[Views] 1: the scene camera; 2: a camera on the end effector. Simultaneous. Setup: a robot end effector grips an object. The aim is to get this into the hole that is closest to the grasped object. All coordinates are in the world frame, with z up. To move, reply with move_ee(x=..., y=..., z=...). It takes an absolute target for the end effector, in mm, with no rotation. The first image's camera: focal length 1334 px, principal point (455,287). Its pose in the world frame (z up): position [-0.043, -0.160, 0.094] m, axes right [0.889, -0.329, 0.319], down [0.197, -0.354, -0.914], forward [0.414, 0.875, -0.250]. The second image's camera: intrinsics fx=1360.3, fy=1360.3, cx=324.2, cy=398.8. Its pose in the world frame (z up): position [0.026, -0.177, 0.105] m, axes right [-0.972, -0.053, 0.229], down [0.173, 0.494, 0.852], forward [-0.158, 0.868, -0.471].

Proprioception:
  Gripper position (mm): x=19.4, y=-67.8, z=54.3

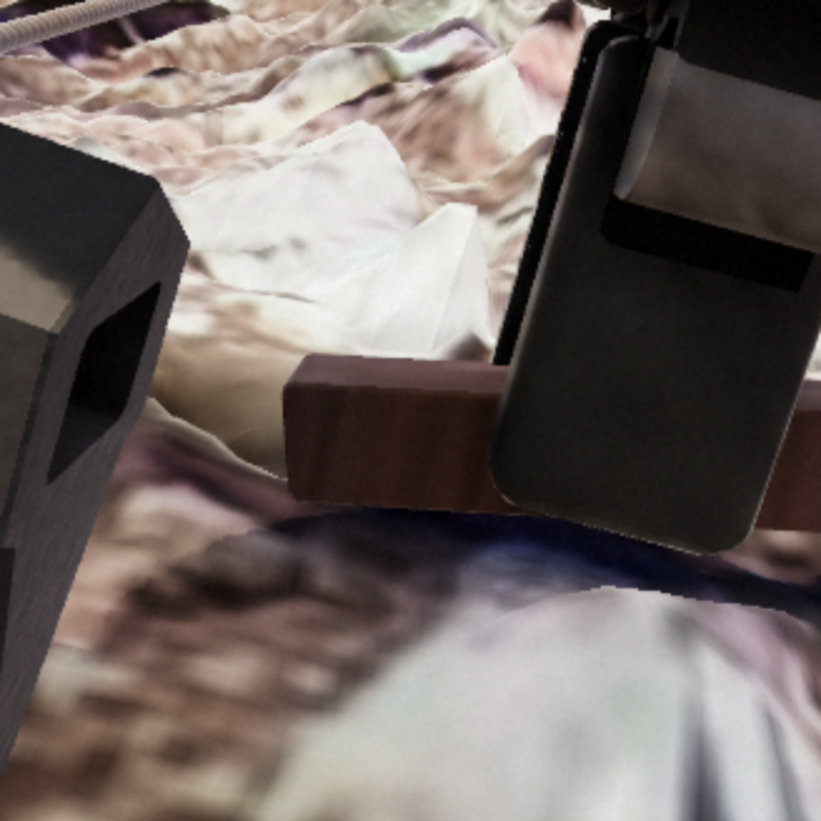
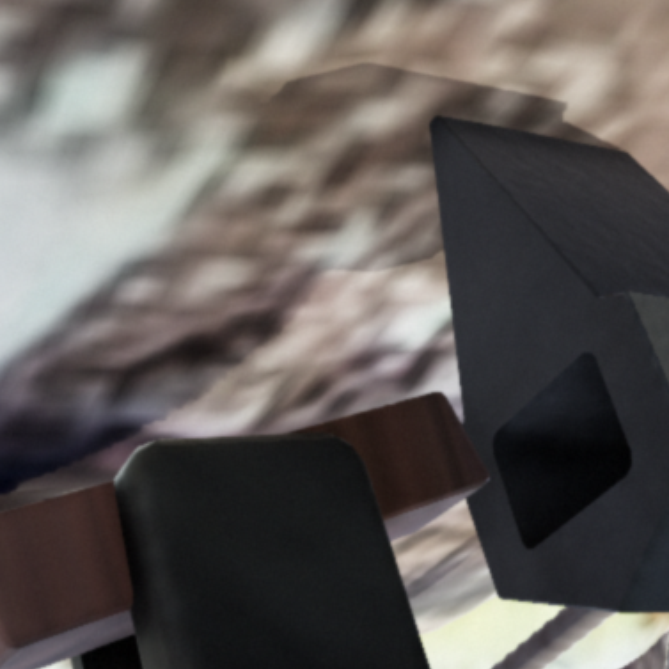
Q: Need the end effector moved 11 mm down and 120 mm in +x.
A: move_ee(x=139.4, y=-67.8, z=43.3)

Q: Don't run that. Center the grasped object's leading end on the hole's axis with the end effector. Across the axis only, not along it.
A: move_ee(x=19.0, y=-68.5, z=52.7)
